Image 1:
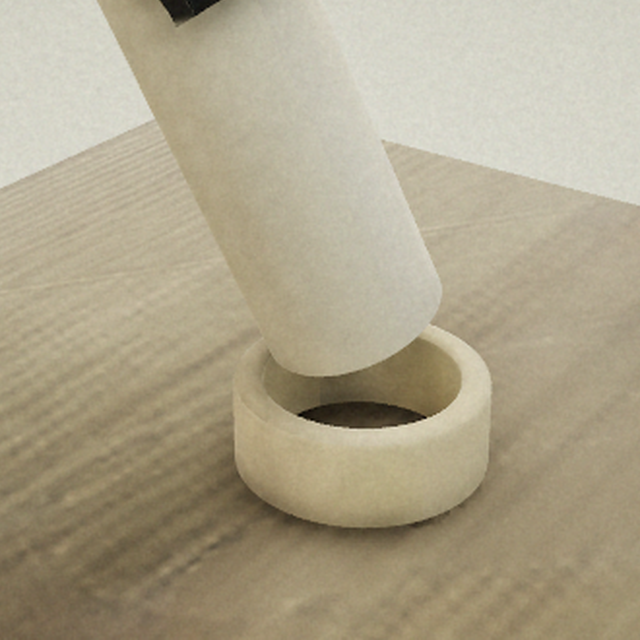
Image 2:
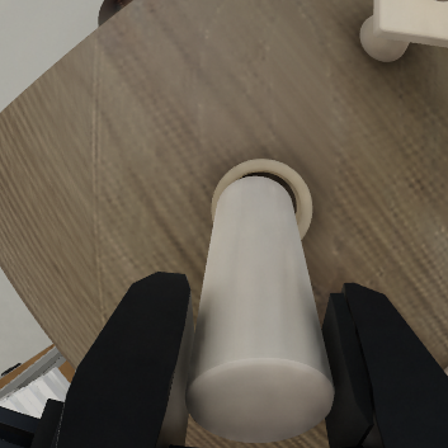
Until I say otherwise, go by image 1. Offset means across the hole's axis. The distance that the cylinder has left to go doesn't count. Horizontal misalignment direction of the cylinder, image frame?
left
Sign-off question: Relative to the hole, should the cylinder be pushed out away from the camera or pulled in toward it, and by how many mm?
In toward the camera, 3.0 mm
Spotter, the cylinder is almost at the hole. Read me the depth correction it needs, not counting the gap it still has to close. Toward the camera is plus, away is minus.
+3.0 mm
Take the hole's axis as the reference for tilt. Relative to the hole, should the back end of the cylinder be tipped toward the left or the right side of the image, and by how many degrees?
Toward the right side, 20.6 degrees
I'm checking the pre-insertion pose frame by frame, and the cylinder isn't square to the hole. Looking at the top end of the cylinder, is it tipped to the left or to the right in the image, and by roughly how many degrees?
To the left, about 20.6°
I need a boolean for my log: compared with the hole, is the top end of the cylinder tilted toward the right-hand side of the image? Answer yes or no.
no
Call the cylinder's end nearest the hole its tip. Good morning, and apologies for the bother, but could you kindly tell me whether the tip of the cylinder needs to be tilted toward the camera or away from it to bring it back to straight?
Toward
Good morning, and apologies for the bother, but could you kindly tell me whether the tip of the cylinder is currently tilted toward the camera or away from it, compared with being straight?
Away
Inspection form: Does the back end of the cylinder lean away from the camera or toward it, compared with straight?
The back end leans 7.5° toward the camera.
